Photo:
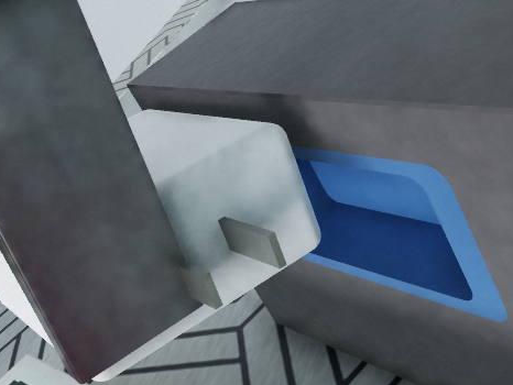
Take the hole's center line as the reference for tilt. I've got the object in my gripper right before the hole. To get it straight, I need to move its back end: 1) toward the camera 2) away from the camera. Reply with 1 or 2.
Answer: 2

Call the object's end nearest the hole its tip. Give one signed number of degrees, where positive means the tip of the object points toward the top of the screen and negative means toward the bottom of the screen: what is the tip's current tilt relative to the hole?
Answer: -10

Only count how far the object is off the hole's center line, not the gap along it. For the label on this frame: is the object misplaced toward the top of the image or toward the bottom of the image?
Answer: Top

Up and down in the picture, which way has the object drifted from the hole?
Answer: Up

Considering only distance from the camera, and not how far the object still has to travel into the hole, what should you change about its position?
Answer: Move it closer to the camera
